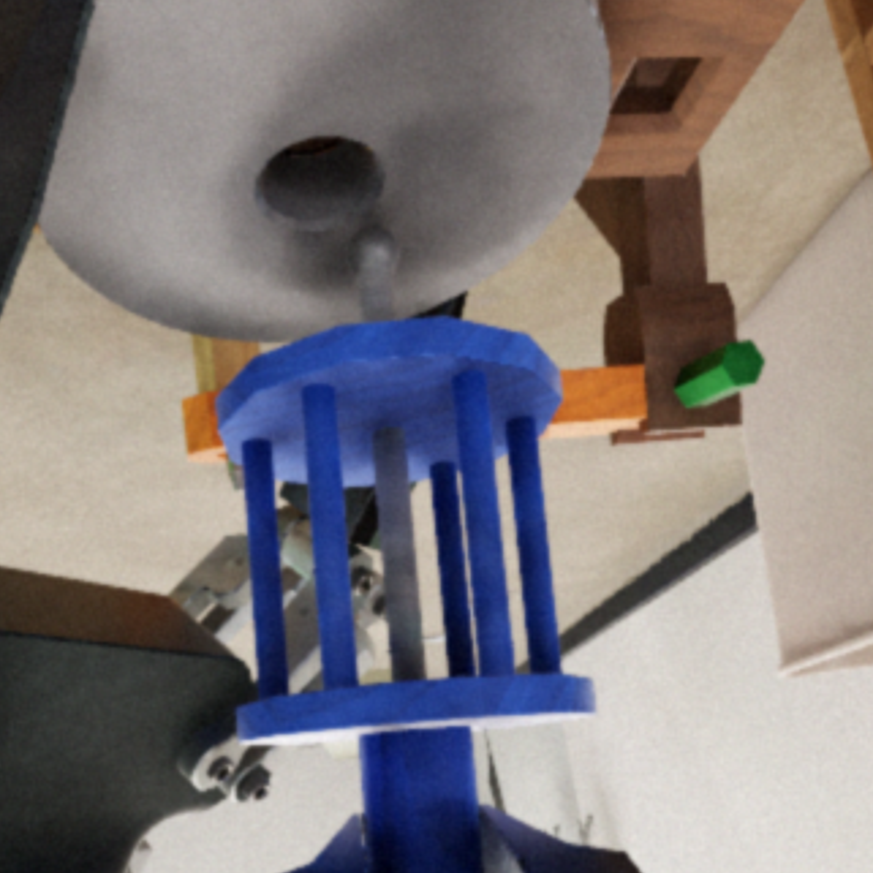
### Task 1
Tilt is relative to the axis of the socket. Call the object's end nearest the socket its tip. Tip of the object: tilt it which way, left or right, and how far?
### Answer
4° to the left
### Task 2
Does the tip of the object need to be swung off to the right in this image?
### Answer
No.
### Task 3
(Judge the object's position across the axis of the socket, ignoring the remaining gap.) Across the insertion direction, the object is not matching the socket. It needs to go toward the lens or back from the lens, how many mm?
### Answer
Toward the lens, 10.4 mm.
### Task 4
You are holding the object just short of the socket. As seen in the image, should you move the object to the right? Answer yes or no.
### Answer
No
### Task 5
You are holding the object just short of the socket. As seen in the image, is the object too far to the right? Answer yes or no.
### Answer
Yes
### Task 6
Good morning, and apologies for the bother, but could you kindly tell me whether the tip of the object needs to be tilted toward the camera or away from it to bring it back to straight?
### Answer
Away
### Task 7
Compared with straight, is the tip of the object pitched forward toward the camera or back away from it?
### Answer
The tip is pitched forward toward the camera.
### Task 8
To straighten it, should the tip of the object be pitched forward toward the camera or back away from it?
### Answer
The tip should be pitched back away from the camera.
